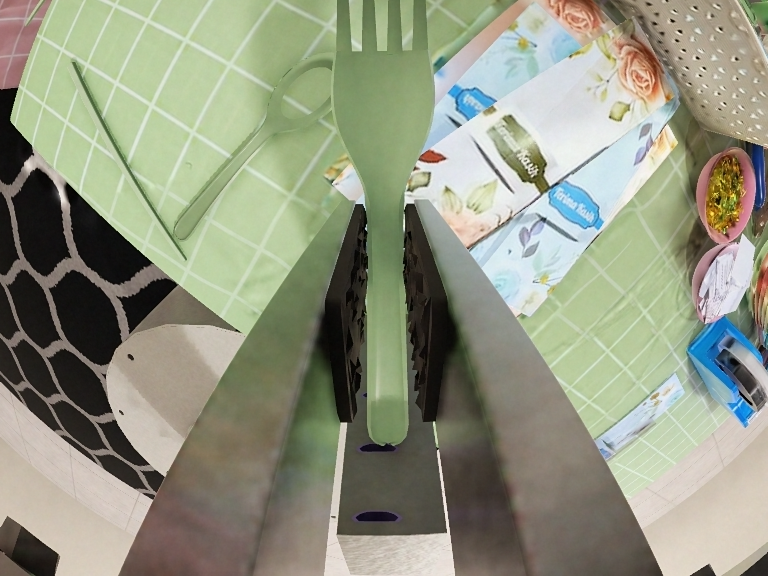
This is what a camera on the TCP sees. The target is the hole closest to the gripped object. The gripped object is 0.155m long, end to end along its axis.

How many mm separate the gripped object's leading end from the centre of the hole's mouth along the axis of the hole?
16.2 mm
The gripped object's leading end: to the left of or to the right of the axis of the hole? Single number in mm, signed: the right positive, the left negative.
4.3
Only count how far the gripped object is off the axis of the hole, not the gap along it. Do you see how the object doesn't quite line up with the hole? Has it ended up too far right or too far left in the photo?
It's ended up too far right.
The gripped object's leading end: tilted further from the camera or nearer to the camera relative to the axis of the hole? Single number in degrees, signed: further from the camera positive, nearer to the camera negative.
1
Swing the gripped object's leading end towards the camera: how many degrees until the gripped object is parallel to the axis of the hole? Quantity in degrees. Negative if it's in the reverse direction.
1
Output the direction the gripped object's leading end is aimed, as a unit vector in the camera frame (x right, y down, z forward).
[0.01, 0.88, 0.47]
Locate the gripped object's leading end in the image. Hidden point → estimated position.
(388,443)
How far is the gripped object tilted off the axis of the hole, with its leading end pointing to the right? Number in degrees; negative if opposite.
0
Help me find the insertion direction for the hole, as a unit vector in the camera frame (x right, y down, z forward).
[0.02, 0.89, 0.46]
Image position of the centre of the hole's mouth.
(377,447)
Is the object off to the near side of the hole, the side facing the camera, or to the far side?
near
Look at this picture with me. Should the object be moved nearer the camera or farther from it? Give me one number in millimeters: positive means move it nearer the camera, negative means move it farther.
-10.2 mm
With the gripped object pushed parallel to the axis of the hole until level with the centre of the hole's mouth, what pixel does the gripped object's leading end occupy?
(388,465)
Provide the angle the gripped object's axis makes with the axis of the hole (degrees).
1
